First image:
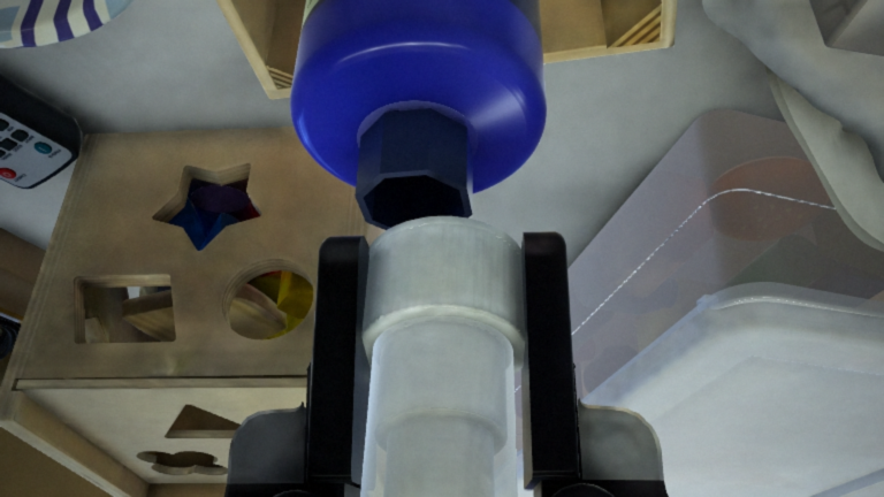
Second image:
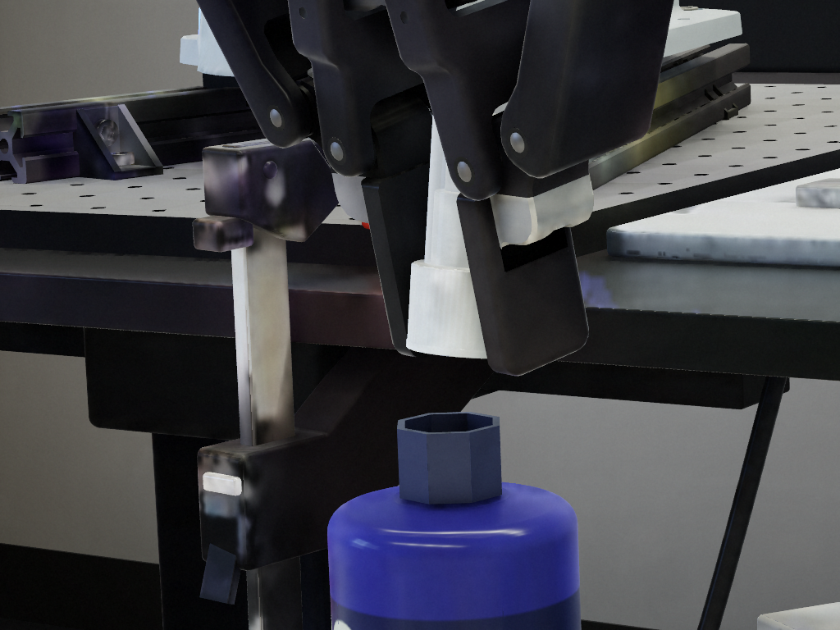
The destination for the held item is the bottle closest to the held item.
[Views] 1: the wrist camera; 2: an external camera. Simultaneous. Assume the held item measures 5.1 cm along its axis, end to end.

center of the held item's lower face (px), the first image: [445, 267]
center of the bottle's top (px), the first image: [414, 205]
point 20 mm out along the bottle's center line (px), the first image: [410, 300]
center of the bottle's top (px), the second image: [448, 422]
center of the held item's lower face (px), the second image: [475, 350]
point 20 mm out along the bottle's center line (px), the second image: [445, 325]
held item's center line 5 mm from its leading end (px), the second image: [476, 325]
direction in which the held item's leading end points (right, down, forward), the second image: [-0.05, 0.99, 0.10]
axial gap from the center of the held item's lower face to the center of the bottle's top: 15 mm
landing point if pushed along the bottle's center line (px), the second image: [478, 424]
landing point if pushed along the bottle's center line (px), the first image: [446, 196]

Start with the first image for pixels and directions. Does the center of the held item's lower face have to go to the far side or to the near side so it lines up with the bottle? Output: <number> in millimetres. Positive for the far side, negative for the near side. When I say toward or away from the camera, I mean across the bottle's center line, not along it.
3

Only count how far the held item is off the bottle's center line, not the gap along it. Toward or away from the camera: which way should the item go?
Away from the camera

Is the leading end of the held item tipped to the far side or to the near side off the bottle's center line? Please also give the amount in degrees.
6° to the far side

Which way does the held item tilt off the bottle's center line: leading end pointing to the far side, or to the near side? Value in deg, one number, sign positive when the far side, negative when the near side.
6

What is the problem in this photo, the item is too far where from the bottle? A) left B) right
B

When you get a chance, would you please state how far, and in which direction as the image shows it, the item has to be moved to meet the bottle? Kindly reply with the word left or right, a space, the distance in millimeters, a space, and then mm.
left 6 mm

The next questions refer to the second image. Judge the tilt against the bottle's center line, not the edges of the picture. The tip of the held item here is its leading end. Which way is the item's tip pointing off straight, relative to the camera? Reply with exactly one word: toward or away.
toward

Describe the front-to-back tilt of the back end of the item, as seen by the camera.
Leaning away from the camera
